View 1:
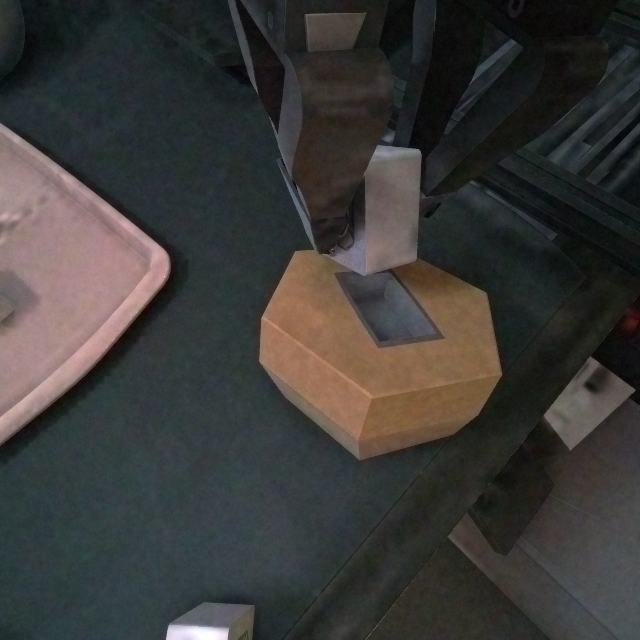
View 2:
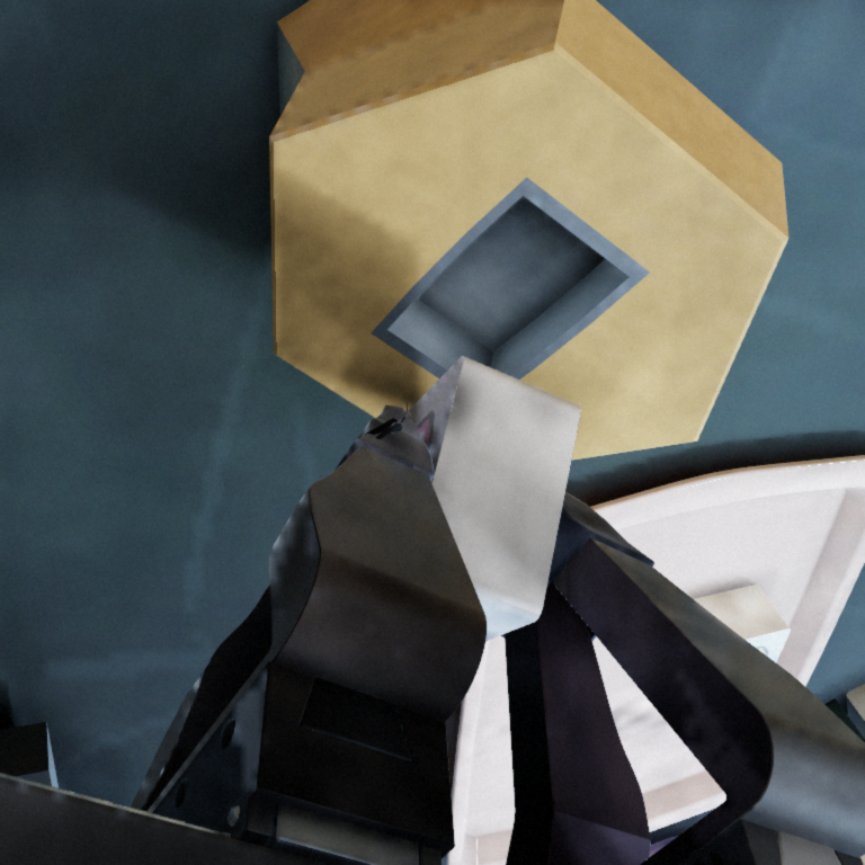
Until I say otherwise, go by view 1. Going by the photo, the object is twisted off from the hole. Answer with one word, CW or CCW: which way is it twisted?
CCW
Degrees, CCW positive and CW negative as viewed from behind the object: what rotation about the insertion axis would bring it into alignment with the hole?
-10°
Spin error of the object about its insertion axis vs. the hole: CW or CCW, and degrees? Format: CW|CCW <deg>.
CCW 10
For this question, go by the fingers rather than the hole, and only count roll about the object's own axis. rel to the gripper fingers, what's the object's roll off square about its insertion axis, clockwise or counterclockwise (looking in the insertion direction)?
counterclockwise
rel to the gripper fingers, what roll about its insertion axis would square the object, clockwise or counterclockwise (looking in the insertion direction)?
clockwise
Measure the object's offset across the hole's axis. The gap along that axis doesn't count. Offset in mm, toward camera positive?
-7 mm
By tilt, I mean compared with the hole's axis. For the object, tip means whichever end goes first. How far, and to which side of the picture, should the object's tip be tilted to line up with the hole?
13° to the left
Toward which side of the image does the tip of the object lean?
Right
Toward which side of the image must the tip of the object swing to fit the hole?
Left
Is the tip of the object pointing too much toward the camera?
Yes
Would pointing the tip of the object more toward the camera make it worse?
Yes
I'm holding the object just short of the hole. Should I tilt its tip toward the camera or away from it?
Away from the camera.
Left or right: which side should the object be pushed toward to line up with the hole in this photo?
right
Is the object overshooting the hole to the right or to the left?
left
